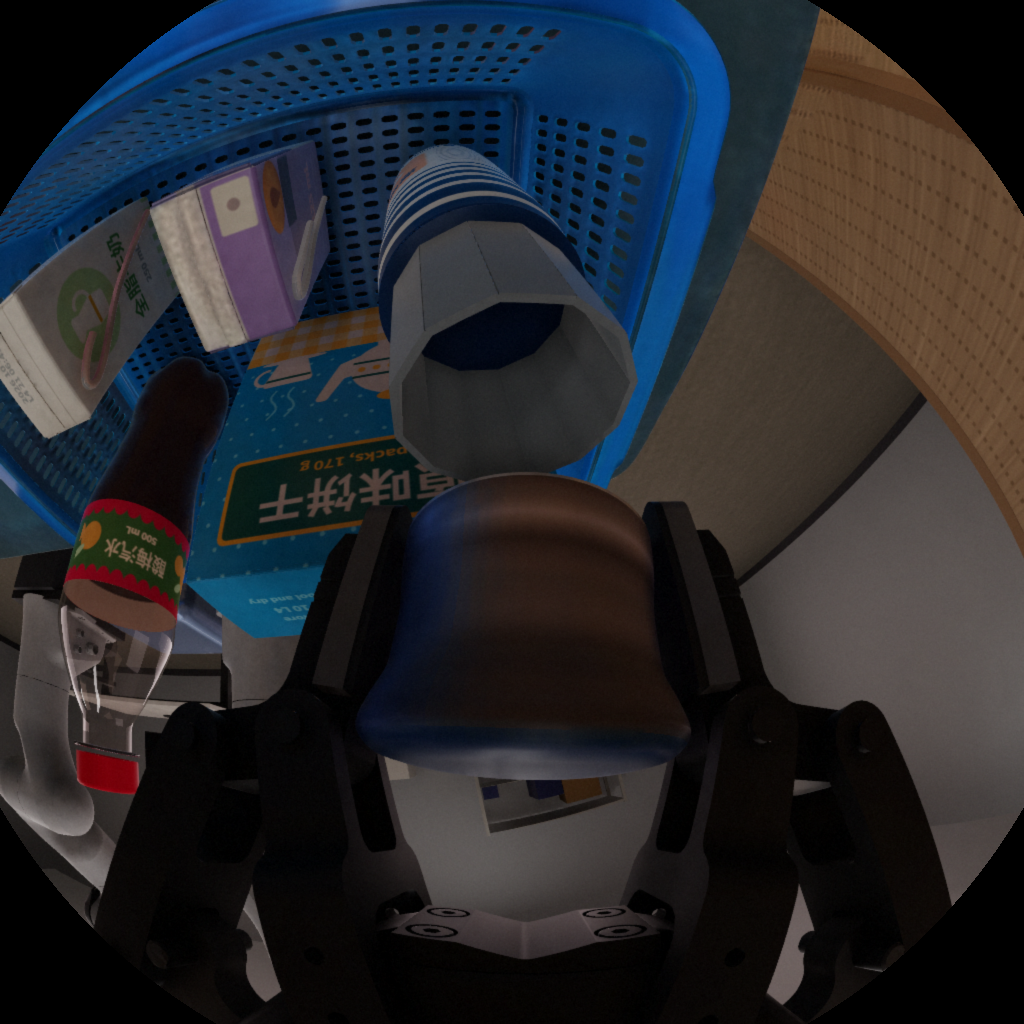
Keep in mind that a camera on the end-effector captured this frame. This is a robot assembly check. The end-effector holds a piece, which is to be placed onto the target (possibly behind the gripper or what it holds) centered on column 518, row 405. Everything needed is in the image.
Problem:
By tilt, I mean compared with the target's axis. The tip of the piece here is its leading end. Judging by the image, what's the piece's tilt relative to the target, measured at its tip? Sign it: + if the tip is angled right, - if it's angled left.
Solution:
12°

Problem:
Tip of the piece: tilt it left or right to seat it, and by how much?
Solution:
Left by 12°

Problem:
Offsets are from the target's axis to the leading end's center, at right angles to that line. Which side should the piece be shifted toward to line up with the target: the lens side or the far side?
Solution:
the lens side

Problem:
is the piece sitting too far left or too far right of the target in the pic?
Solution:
too far left

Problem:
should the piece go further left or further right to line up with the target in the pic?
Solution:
further right

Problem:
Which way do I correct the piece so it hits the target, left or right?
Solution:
right

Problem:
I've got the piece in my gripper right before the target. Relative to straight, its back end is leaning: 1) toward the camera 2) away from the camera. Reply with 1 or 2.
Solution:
1

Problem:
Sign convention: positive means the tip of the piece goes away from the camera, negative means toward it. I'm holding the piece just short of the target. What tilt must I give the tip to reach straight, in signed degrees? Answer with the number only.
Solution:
-12
